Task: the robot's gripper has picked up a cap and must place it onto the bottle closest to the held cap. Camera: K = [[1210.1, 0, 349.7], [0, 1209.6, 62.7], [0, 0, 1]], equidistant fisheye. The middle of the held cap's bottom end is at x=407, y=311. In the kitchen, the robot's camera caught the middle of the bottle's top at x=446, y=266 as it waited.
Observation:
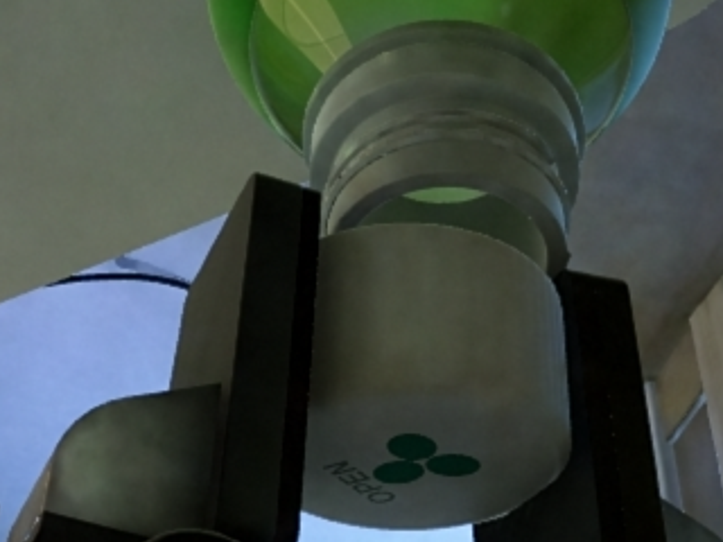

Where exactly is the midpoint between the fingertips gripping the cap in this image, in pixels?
x=401, y=283
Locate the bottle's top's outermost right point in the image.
x=569, y=264
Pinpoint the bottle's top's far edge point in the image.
x=445, y=349
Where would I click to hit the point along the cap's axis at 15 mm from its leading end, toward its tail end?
x=405, y=446
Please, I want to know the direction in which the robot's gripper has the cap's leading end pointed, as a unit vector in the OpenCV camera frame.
[0.04, -0.69, 0.72]
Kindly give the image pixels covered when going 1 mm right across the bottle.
9.8
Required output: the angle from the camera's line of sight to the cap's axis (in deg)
55.5 degrees
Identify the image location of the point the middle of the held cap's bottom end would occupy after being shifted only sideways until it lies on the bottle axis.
x=447, y=313
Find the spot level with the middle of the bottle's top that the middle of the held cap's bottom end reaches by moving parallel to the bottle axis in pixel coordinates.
x=408, y=264
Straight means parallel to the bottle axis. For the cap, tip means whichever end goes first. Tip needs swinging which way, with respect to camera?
Away from the camera.
